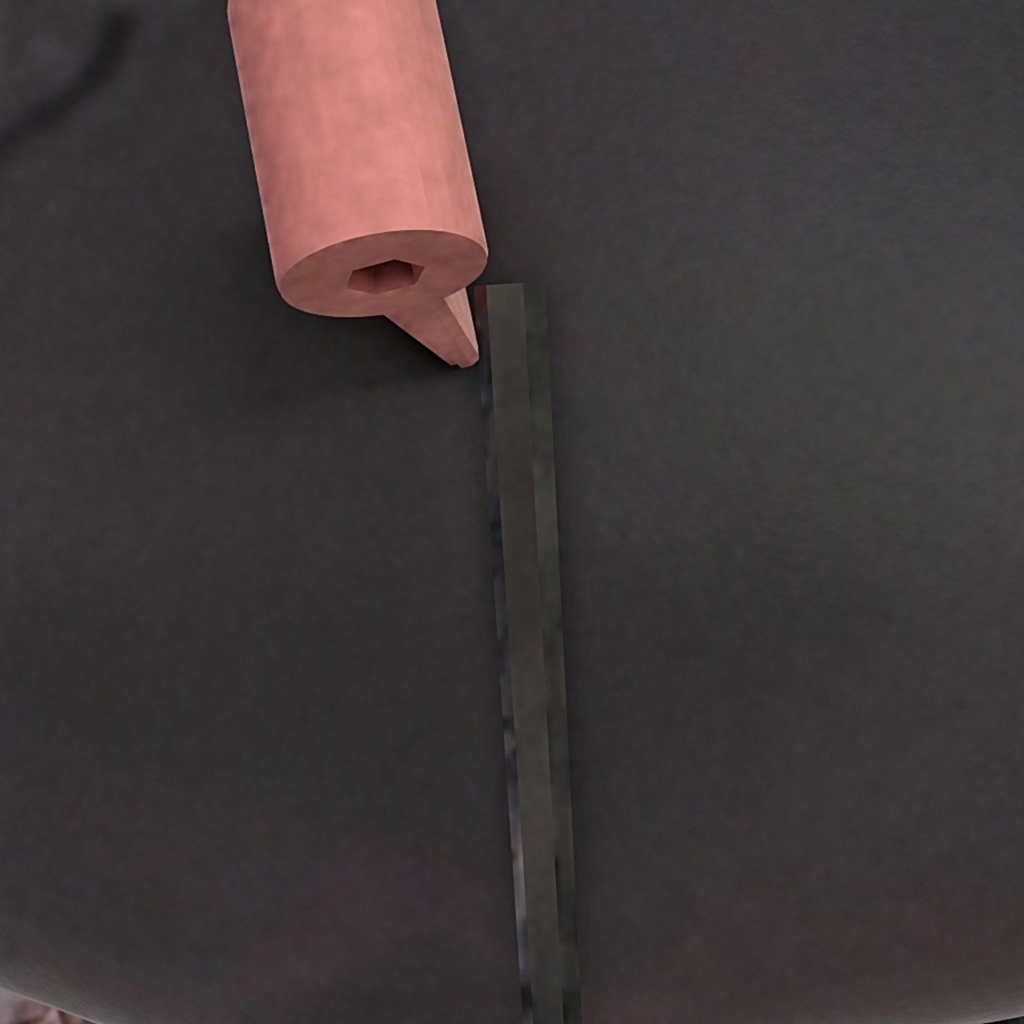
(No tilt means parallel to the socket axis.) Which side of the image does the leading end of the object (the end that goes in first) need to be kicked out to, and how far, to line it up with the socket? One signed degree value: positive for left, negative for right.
8°
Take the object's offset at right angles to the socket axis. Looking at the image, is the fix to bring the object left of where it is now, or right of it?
The fix is to bring it left.
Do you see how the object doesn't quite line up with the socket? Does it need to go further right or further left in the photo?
It needs to go further left.
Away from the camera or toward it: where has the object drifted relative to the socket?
Toward it
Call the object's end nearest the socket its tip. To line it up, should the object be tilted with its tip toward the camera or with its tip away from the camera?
Tilt it 20° with its tip away from the camera.
